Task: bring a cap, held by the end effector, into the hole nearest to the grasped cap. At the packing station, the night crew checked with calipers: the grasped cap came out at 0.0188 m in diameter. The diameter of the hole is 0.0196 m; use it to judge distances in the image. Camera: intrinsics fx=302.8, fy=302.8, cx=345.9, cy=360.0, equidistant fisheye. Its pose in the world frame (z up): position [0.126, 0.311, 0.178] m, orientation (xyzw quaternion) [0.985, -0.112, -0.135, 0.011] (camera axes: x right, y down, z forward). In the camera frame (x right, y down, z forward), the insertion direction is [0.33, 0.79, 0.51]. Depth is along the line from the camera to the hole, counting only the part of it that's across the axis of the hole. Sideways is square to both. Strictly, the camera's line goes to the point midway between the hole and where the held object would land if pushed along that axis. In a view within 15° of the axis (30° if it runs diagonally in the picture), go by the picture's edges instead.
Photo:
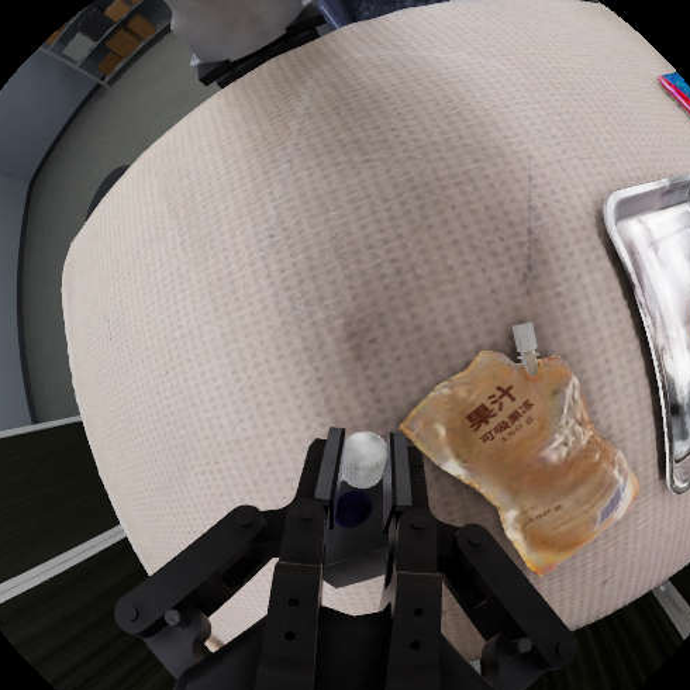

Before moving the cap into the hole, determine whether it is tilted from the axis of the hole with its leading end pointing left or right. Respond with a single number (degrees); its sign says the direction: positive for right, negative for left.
-15
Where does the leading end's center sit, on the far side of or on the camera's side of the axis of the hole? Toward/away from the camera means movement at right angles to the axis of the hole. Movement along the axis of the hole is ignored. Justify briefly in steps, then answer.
Leading end at (362, 471), hole at (351, 508)
Gap along the axis ≈ 14.1 mm
Pushed straight in, it lands at (370, 486)
Its miss has a component of 9.2 px away from the camera
Scale that way ≈ 1.64 px/mm
Offset = 9.2 / 1.64 = 5.6 mm
Answer: Far side
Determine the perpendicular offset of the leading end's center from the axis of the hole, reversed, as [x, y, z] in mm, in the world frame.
[-8.7, -6.3, 9.9]
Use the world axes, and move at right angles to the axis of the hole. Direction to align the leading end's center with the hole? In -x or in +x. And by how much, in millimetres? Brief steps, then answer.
Move right ≈ -13.5 mm, along [0.86, 0.27, -0.43]
Move away from the camera ≈ -5.6 mm, along [-0.51, 0.46, -0.73]
x: -13.5 × 0.86 + -5.6 × -0.51 = -8.8 mm
Answer: -x, 8.8 mm
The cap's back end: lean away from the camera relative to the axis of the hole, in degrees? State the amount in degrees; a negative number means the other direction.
-16
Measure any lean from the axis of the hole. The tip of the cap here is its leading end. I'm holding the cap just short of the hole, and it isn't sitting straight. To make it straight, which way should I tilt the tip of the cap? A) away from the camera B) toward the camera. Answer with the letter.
B
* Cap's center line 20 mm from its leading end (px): (365, 448)
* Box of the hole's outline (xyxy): [332, 491, 371, 526]
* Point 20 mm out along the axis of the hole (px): (337, 487)
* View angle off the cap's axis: 29 degrees
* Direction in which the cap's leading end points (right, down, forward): [-0.03, 0.76, 0.65]
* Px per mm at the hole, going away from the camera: 1.7
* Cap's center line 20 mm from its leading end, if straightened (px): (348, 445)
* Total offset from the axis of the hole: 14.6 mm
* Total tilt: 22 degrees
